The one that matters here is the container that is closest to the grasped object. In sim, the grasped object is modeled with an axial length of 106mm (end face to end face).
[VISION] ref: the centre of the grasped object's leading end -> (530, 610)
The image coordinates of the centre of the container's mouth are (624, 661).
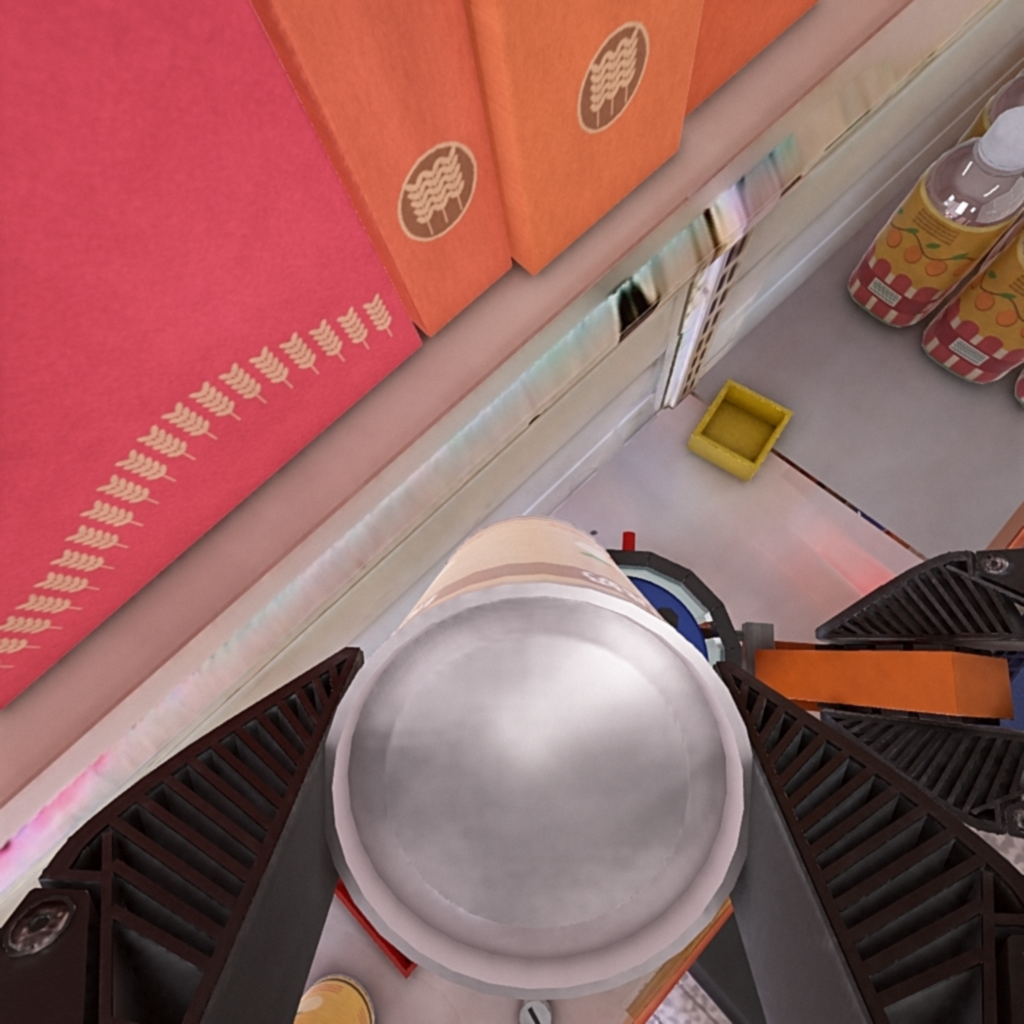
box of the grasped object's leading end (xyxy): [434, 514, 626, 703]
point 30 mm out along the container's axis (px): (630, 659)
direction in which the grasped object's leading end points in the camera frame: [0.02, -0.09, 1.00]
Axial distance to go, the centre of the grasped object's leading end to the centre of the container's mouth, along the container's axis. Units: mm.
Unclear from nearly end-on: roughly 21 to 44 mm. A side view would settle it.
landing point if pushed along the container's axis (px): (536, 617)
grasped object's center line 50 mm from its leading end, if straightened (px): (510, 589)
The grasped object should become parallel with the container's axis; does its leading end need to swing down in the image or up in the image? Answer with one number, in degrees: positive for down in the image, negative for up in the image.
19.9
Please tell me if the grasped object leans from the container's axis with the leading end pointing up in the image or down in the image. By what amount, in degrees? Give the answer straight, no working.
up, 19.9°
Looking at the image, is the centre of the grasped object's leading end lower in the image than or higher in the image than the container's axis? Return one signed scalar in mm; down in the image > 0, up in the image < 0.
-15
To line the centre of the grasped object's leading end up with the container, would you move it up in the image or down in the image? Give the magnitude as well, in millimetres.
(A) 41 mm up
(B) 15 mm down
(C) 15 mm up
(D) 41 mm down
B
